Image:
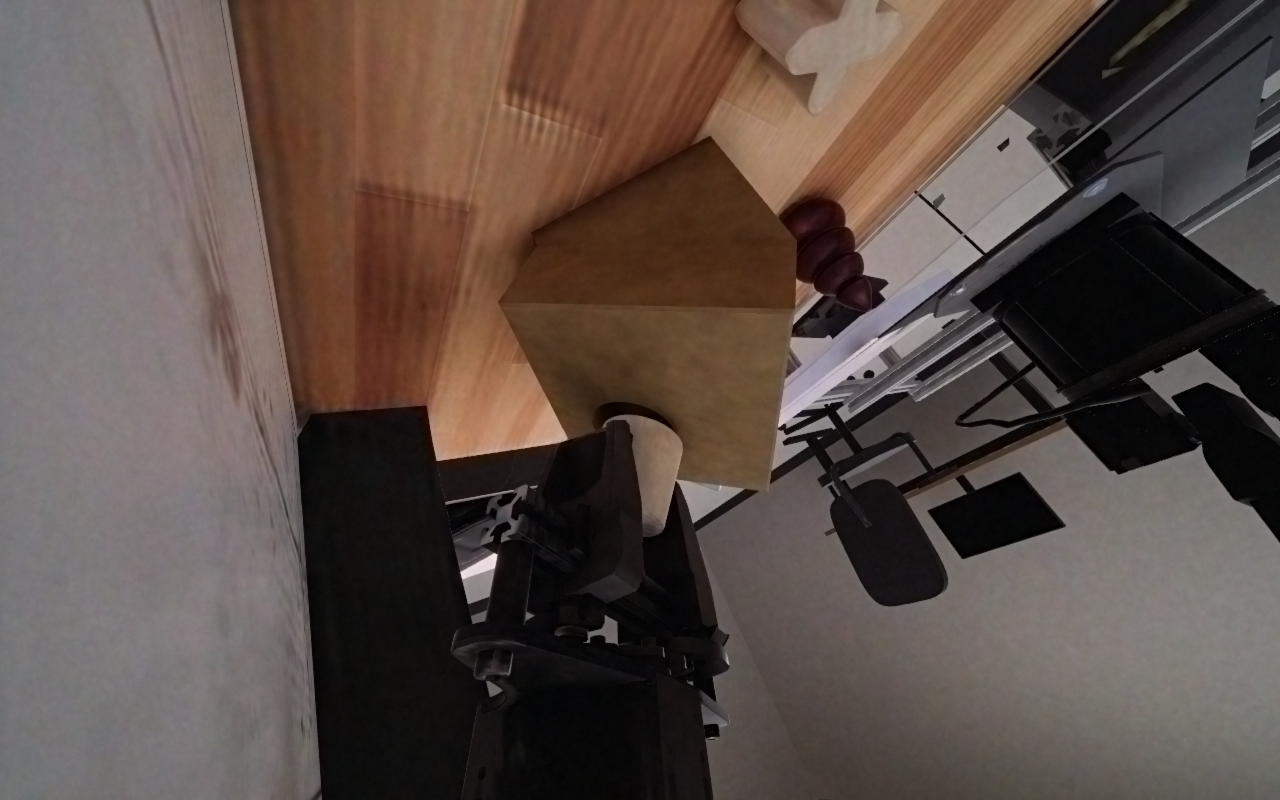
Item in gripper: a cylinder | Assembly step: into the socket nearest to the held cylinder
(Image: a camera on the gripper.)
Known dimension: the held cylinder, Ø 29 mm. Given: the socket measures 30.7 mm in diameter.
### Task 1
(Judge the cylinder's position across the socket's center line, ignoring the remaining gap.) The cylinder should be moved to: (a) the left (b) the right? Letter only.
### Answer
a

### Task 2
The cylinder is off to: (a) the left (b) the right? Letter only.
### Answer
b

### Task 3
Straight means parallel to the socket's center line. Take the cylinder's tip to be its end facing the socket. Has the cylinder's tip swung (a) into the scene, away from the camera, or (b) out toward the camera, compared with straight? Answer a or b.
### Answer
b

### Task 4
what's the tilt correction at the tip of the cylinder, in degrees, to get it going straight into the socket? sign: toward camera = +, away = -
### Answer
-2°

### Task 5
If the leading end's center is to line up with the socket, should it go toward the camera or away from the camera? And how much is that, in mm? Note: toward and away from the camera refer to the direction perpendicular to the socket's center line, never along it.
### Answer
1.8 mm away

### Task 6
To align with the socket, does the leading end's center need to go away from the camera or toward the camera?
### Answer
Away

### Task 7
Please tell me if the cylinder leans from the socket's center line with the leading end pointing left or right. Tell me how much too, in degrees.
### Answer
1° right

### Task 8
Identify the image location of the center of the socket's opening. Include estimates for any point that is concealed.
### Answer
(632, 429)

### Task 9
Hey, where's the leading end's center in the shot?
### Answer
(642, 438)

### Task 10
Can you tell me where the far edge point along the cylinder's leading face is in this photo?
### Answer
(636, 456)

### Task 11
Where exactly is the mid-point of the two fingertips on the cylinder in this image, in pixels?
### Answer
(626, 467)

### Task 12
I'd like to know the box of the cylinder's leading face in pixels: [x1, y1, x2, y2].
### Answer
[603, 413, 683, 459]

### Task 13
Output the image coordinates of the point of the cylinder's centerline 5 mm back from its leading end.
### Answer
(638, 450)

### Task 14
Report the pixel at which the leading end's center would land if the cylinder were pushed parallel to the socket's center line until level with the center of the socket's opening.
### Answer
(645, 429)

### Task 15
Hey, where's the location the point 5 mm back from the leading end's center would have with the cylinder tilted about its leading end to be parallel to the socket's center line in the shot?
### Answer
(639, 450)
